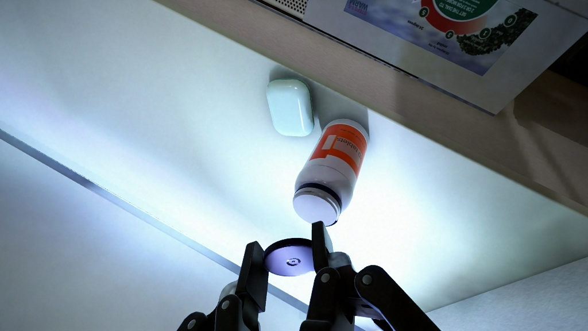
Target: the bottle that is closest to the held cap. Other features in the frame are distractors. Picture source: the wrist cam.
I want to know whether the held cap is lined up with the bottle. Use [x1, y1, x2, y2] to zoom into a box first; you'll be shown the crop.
[220, 150, 380, 310]
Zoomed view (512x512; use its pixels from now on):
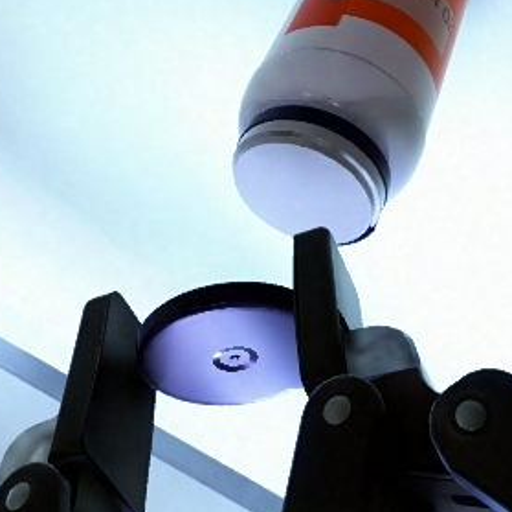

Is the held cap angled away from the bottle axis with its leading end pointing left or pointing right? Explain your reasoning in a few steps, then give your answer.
Leading end at (235, 337)
10 mm back along its center line: (239, 385)
If it were straight, that would be at (216, 382)
The difference has a component of 22.8 px right
At about 5.32 px/mm, that's 22.8 / 5.32 = 4.3 mm
Its back end leans asin(4.3 / 10) = 25° that way, so its leading end points left
Answer: Left

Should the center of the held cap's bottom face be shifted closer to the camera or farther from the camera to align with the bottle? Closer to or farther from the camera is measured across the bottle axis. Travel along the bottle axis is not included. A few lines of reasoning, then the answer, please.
Leading end at (235, 337), bottle at (300, 196)
Gap along the axis ≈ 41.8 mm
Pushed straight on, it lands at (302, 185)
Its miss has a component of 11.1 px closer to the camera
Scale that way ≈ 2.61 px/mm
Offset = 11.1 / 2.61 = 4.3 mm
Answer: Farther

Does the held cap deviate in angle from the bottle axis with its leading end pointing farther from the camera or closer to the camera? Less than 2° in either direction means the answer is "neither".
Farther
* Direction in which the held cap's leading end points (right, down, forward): [-0.07, -0.64, 0.76]
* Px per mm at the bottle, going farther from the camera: 2.6
